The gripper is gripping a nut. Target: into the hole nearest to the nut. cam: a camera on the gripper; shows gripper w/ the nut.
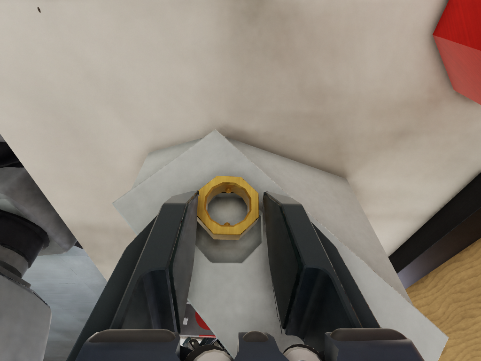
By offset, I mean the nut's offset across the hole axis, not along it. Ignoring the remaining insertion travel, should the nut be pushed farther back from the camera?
No.

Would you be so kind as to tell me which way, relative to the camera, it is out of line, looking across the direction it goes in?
Away from the camera

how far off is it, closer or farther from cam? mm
farther, 7 mm
